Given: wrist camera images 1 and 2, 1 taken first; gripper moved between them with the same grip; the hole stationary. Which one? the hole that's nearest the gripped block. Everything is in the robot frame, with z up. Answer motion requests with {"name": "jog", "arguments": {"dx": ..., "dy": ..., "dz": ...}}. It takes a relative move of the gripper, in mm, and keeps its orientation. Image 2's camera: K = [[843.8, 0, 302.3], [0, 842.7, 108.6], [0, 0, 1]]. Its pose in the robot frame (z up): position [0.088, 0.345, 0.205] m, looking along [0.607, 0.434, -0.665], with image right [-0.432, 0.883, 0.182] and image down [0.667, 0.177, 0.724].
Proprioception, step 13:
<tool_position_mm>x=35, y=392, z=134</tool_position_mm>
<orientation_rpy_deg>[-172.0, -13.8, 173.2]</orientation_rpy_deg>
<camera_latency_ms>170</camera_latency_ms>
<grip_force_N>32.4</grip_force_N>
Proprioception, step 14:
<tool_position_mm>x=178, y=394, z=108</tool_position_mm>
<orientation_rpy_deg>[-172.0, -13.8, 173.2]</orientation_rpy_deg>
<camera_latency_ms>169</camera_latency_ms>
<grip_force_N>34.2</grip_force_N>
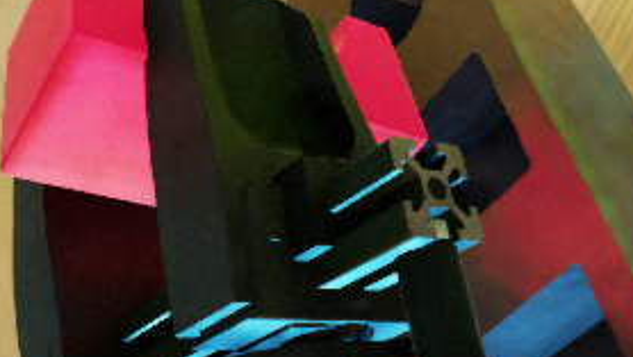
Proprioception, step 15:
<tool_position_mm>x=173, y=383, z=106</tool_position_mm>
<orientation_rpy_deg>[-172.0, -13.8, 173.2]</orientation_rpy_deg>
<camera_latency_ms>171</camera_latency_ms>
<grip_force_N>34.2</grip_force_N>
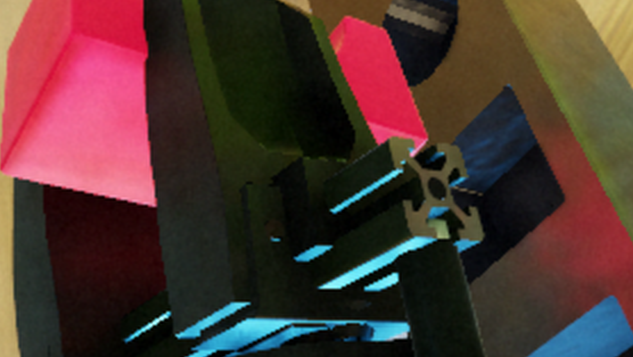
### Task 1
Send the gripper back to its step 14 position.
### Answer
{"name": "jog", "arguments": {"dx": 5, "dy": 11, "dz": 2}}

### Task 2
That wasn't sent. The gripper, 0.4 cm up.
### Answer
{"name": "jog", "arguments": {"dx": 0, "dy": 0, "dz": 4}}
